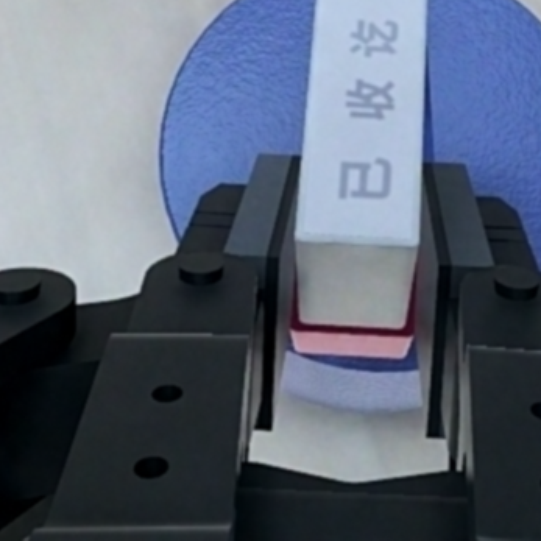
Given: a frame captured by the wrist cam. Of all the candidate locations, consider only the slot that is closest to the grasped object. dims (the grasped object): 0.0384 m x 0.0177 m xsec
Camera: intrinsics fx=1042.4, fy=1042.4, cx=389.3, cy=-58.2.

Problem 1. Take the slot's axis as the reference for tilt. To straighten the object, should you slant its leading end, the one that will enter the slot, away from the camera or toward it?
toward
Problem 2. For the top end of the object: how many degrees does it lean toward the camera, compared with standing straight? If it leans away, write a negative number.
+4°
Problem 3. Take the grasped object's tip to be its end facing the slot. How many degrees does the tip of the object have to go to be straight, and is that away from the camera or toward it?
4°, toward the camera
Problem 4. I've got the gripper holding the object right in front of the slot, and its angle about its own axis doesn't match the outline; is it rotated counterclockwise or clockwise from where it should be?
It's rotated 5° clockwise from where it should be.
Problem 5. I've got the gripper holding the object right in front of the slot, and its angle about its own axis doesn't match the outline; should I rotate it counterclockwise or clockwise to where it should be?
Rotate it 5° counterclockwise.
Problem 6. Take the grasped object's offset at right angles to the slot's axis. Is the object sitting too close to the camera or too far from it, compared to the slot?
Too close
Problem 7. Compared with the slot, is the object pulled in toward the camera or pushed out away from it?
Pulled in
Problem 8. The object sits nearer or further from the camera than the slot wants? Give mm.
Nearer, 22.2 mm.
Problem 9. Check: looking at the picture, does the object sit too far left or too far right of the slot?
Too far left
